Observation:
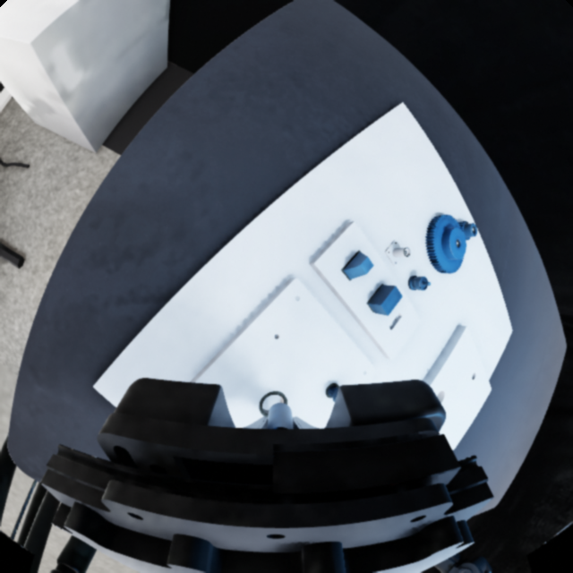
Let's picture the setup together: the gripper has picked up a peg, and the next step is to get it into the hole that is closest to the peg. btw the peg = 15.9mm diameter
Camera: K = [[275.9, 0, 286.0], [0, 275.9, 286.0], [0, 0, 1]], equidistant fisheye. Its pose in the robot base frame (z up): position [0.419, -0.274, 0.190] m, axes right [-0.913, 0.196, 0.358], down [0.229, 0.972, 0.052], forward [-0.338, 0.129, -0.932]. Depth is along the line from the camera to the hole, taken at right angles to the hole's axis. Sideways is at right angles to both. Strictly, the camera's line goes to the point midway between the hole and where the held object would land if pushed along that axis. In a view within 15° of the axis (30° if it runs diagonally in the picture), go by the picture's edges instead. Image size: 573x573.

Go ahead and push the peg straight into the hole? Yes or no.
No. Tilt the peg's rear end 10° right and 21° to the far side, pivoting on its leading end. Then push it straight in.
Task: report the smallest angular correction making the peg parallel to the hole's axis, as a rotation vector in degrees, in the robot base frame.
[-16, -16, 0]
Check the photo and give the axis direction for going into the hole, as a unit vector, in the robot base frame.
[0.00, 0.00, -1.00]
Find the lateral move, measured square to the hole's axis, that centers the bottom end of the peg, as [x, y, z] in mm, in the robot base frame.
[0.3, 0.3, 0.0]
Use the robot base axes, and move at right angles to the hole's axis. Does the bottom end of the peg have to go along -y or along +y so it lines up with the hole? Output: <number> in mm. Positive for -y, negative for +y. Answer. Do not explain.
0
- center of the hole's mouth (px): [273, 405]
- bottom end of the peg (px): [280, 413]
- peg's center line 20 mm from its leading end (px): [280, 422]
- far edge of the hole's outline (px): [279, 412]
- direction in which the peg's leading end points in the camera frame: [-0.02, 0.15, 0.99]
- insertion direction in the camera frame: [-0.36, -0.05, 0.93]
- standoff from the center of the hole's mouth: 14 mm
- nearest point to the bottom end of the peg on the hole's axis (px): [280, 413]
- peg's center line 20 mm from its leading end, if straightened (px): [291, 427]
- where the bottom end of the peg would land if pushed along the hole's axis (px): [273, 404]
